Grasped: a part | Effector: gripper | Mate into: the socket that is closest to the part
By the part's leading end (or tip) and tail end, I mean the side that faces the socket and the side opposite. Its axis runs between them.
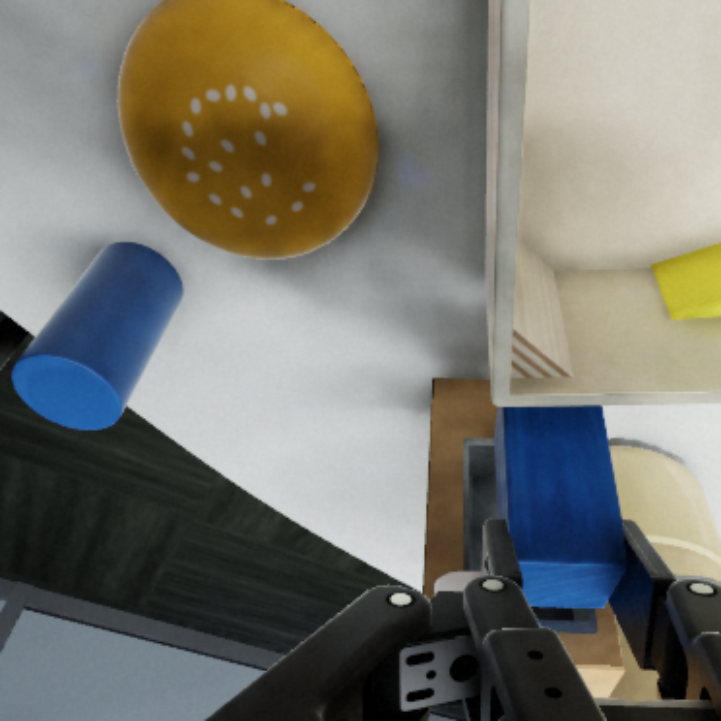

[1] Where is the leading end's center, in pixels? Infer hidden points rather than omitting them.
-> [544, 513]

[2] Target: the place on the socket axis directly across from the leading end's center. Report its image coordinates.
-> [524, 515]

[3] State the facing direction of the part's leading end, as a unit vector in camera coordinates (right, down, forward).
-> [0.02, 0.58, 0.81]

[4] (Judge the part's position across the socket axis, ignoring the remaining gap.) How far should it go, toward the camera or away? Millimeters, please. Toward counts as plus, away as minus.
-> +2.4 mm

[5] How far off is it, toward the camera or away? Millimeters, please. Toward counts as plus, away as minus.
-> -2.4 mm

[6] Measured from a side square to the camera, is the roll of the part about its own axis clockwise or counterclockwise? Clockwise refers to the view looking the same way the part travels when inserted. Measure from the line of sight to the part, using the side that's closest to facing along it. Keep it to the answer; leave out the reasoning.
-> Counterclockwise

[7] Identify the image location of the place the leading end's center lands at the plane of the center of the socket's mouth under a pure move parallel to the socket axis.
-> [541, 521]

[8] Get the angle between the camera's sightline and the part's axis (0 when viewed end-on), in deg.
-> 31 degrees

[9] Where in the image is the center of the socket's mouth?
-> [522, 523]

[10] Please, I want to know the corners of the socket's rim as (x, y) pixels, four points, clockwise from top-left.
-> [468, 444], [563, 448], [590, 621], [470, 616]

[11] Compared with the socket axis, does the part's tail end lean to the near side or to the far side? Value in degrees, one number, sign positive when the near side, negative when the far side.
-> 7

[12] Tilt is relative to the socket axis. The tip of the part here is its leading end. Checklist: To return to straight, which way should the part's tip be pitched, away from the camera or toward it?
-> The tip should be pitched 7° toward the camera.
